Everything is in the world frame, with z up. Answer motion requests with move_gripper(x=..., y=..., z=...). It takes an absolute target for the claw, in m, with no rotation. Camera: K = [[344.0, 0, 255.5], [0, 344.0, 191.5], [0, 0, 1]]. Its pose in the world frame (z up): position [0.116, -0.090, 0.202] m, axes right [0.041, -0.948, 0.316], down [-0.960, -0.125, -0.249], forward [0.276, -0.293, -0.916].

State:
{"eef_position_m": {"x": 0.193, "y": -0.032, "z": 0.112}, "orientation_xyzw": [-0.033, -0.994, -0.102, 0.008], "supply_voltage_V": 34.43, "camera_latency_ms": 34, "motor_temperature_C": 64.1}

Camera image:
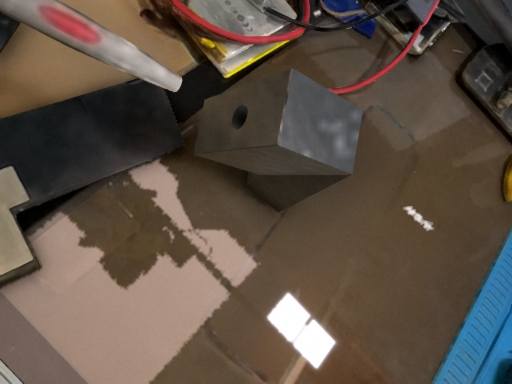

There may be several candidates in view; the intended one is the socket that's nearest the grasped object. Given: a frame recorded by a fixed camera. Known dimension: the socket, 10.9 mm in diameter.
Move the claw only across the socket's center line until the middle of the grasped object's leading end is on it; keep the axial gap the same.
move_gripper(x=0.189, y=-0.033, z=0.114)

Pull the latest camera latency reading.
34 ms
